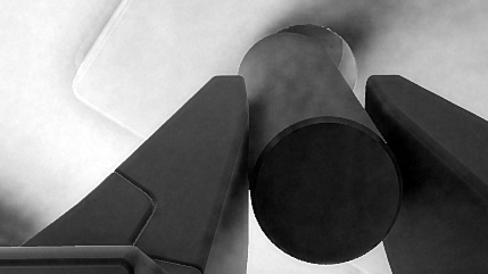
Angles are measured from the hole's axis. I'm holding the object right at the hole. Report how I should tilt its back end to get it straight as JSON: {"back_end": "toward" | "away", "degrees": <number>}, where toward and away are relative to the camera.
{"back_end": "away", "degrees": 6}

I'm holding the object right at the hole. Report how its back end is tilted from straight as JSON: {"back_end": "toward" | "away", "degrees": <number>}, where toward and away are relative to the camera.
{"back_end": "toward", "degrees": 6}

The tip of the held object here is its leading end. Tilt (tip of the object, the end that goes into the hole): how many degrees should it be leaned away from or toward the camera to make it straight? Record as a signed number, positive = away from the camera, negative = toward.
-6°

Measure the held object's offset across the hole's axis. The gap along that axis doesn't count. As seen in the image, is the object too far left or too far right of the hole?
Too far left

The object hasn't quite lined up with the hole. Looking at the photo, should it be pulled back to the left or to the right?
It should be pulled back to the right.
